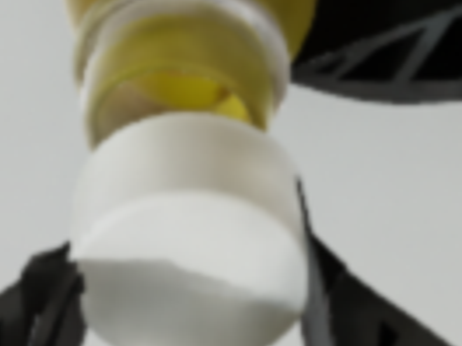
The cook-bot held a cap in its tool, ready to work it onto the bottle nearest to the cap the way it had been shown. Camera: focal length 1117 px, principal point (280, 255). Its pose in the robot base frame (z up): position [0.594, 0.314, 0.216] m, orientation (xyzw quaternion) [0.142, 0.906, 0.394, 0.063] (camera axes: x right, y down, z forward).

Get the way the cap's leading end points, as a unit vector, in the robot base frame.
[0.08, 0.05, -1.00]
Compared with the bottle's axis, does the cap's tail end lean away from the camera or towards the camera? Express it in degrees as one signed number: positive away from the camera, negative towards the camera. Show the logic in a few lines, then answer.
Leading end at (191, 204)
10 mm back along its center line: (191, 254)
If it were straight, that would be at (187, 258)
The difference has a component of 4.1 px towards the camera
At about 5.22 px/mm, that's 4.1 / 5.22 = 0.8 mm
Its tail end leans asin(0.8 / 10) = 5° that way, so its leading end points away from the camera
Final answer: -5
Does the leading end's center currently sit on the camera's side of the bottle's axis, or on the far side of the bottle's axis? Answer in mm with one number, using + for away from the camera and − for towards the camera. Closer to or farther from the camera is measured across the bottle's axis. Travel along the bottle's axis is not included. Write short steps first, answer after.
Leading end at (191, 204), bottle at (179, 141)
Gap along the axis ≈ 9.7 mm
Pushed straight on, it lands at (195, 157)
Its miss has a component of 14.3 px away from the camera
Scale that way ≈ 5.29 px/mm
Offset = 14.3 / 5.29 = 2.7 mm
Final answer: 2.7
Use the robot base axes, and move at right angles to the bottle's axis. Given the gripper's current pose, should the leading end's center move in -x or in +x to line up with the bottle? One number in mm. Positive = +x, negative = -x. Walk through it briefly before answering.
Move right ≈ -2.5 mm, along [-0.91, 0.42, 0.00]
Move away from the camera ≈ -2.7 mm, along [0.42, 0.91, 0.00]
x: -2.5 × -0.91 + -2.7 × 0.42 = 1.1 mm
Final answer: 1.1
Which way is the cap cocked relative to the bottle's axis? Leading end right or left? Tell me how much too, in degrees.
Left, 3°
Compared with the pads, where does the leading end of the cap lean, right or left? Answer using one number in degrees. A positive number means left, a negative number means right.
0
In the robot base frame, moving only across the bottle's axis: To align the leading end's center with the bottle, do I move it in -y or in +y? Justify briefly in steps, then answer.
Move right ≈ -2.5 mm, along [-0.91, 0.42, 0.00]
Move away from the camera ≈ -2.7 mm, along [0.42, 0.91, 0.00]
y: -2.5 × 0.42 + -2.7 × 0.91 = -3.5 mm
Final answer: -y
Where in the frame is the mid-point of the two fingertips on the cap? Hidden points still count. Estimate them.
(192, 210)
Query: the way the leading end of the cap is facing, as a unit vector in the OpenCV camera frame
[-0.06, -0.68, 0.73]
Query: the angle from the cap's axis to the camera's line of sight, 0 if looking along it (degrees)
40°
